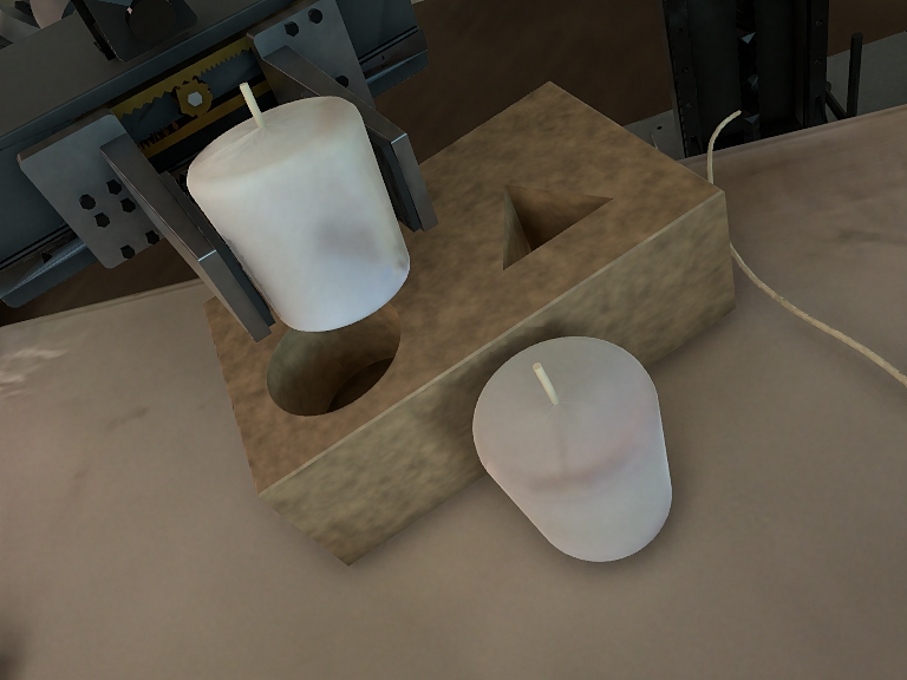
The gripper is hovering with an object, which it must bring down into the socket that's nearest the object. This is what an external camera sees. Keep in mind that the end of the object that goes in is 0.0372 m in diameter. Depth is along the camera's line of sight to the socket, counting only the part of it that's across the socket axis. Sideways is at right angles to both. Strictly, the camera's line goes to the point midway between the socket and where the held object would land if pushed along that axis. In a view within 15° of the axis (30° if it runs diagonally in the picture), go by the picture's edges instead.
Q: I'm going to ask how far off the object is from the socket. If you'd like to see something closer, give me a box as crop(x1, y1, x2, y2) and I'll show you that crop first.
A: crop(140, 10, 600, 470)
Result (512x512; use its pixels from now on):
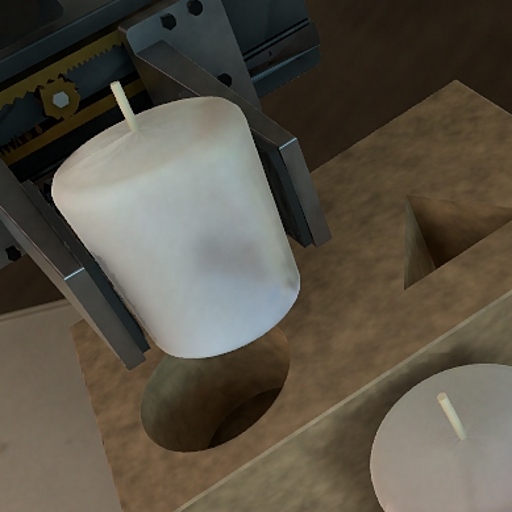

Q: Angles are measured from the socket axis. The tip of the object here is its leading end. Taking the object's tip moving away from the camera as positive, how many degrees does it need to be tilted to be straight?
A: 7°

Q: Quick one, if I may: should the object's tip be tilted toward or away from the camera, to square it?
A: Away

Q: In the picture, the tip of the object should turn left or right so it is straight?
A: right
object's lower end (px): [229, 310]
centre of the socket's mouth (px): [213, 380]
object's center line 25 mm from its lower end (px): [177, 209]
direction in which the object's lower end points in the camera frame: [0.31, 0.73, 0.61]
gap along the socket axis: 15 mm
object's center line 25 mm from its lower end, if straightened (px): [166, 224]
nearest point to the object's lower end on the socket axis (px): [180, 339]
